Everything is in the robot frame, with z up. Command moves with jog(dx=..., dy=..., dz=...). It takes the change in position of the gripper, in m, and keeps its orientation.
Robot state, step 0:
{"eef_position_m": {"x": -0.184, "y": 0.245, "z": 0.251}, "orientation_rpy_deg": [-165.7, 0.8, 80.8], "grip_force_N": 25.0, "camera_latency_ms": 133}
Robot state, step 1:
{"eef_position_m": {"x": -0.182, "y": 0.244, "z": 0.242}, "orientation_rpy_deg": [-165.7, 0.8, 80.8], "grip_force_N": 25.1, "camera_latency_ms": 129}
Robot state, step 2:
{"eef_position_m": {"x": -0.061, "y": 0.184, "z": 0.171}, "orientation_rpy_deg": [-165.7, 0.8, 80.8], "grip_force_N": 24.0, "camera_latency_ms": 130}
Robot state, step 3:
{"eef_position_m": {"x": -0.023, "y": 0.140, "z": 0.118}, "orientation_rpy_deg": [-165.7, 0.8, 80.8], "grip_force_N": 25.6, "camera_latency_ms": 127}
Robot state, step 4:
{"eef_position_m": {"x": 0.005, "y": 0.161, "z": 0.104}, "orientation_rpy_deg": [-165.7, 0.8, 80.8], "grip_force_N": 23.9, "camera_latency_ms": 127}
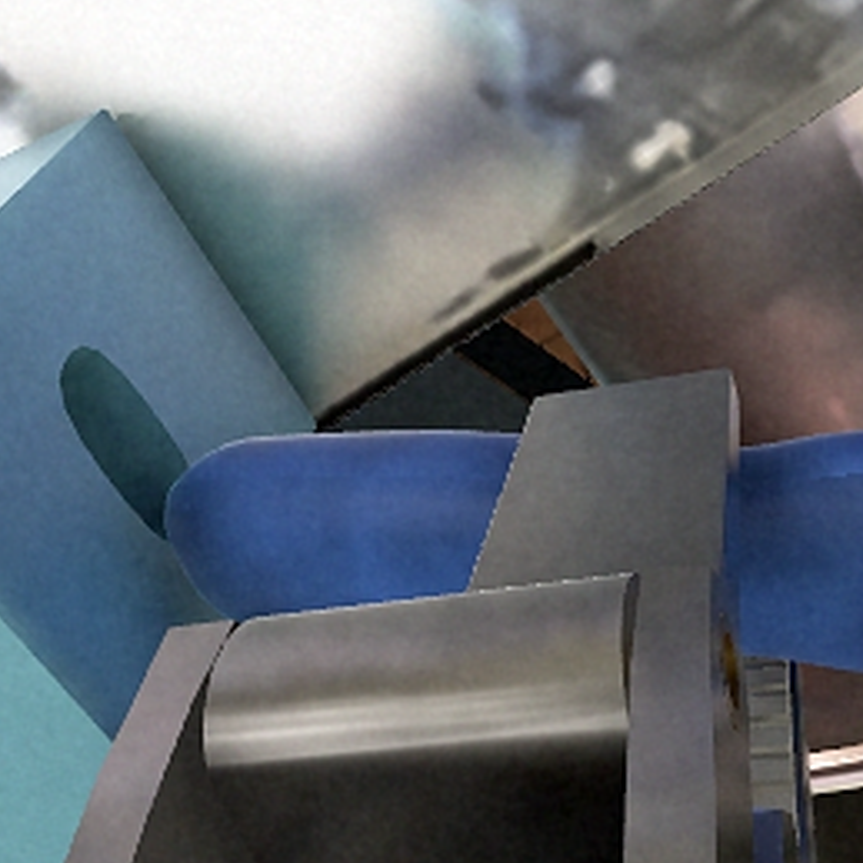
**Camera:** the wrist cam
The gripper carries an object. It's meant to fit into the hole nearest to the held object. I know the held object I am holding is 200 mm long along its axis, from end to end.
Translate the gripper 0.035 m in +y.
jog(dx=0.000, dy=0.035, dz=0.000)
